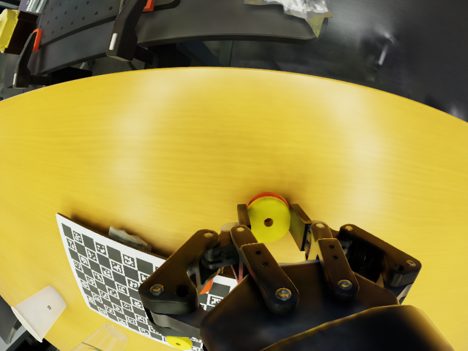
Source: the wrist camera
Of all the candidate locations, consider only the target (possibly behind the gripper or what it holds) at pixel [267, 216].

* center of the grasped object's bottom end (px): (266, 217)
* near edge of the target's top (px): (267, 194)
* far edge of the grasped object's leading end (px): (266, 238)
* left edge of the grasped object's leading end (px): (243, 219)
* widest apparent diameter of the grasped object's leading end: 46 px
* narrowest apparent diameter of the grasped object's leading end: 41 px
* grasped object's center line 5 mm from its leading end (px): (267, 220)
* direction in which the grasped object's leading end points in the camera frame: [-0.02, -0.22, 0.98]
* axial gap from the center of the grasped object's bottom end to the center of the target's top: 3.3 mm
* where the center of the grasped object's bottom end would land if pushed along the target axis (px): (266, 216)
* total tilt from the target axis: 10 degrees
